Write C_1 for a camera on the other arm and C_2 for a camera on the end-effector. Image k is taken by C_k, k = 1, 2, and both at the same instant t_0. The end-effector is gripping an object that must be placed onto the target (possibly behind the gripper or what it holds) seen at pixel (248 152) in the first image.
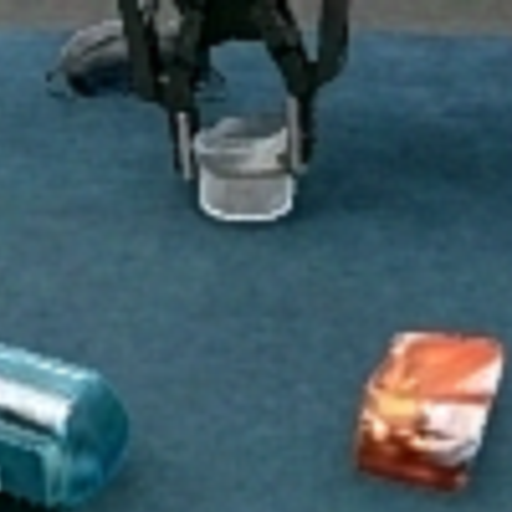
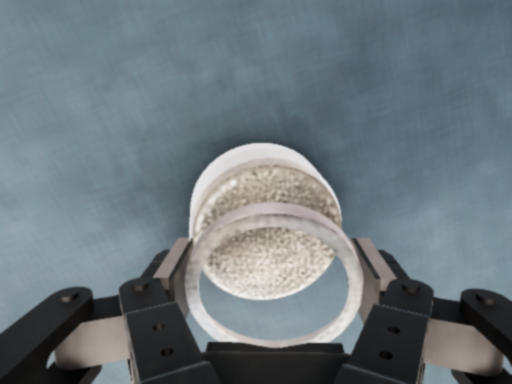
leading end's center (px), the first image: [243, 147]
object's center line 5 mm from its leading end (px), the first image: [242, 137]
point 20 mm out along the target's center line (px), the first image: [249, 114]
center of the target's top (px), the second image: [269, 239]
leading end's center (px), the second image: [272, 278]
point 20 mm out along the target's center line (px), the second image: [279, 269]
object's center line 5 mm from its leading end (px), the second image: [273, 287]
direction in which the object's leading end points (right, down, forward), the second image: [0.03, -0.41, 0.91]
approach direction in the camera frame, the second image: [-0.13, -0.37, 0.92]
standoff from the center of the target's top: 0.0066 m
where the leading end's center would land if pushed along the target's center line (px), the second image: [270, 268]
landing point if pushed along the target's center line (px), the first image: [243, 159]
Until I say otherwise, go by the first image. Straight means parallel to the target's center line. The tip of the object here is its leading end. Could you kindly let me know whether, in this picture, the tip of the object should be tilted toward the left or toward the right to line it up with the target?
The tip should be tilted toward the left.
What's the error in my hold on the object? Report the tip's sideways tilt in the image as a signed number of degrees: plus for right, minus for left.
10°
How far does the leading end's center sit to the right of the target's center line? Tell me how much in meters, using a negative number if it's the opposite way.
-0.0030
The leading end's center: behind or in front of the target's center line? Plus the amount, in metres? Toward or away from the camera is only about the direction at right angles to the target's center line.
0.0123 m in front
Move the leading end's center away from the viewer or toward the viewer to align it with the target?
away
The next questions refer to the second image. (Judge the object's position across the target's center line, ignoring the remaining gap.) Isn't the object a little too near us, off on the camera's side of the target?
No
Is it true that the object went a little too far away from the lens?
Yes
